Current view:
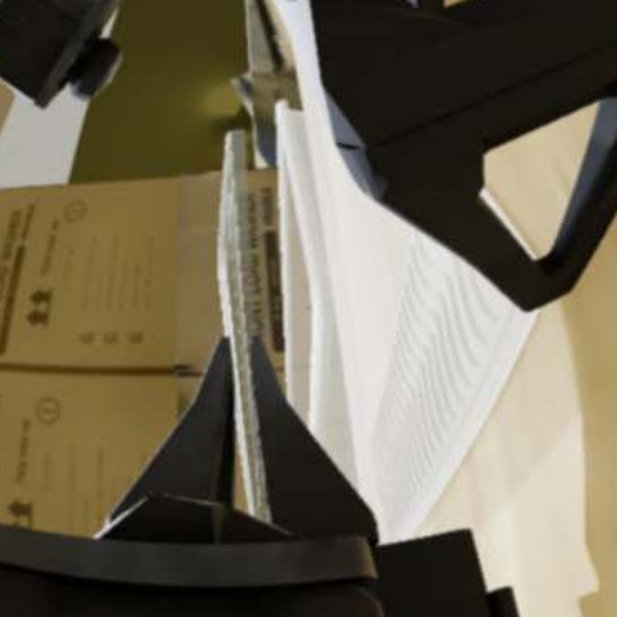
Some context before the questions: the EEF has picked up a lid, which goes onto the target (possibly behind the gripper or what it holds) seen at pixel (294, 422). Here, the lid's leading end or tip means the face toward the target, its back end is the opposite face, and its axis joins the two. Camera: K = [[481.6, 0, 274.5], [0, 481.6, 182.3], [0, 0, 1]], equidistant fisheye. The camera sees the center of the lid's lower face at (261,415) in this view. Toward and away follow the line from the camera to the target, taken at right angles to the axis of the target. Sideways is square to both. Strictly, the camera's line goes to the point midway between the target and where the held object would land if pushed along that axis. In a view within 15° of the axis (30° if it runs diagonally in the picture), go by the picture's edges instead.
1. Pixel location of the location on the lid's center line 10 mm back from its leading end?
(243,416)
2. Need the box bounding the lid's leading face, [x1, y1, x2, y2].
[245, 126, 275, 588]
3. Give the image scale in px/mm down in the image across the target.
2.0
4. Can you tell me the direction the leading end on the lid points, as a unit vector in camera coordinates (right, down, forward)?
[1.00, -0.05, 0.05]
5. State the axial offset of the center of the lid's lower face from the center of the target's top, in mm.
16.4
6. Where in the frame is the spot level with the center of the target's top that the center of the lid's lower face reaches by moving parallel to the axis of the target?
(291,413)
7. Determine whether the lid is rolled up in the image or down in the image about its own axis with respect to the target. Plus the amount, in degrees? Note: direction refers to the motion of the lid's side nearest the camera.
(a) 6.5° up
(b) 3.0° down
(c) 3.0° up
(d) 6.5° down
a
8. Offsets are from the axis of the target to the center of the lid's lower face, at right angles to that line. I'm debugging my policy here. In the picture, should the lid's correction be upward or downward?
Downward
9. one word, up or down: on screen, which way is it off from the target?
up
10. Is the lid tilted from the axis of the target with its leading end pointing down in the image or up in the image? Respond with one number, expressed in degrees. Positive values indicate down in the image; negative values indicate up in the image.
0.4
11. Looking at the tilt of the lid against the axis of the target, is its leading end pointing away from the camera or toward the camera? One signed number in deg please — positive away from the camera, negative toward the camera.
1.2
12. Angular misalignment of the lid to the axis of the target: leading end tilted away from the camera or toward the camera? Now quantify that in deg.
1.2° away
